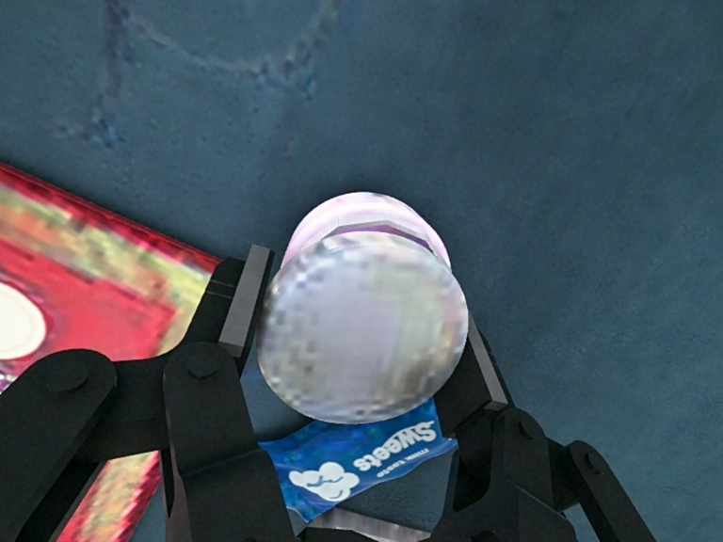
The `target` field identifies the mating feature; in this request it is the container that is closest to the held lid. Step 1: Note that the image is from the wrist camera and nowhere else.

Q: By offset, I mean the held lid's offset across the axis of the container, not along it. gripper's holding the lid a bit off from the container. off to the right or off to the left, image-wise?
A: to the left
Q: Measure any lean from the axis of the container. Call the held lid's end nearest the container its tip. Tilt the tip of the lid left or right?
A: Right
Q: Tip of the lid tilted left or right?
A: Left
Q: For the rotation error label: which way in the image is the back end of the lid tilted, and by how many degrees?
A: Right, 4.0°
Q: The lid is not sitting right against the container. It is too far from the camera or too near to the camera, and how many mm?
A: Too far from the camera, by 2.4 mm.
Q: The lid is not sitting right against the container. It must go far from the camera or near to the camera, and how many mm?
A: Near to the camera, by 2.4 mm.
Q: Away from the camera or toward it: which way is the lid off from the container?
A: away
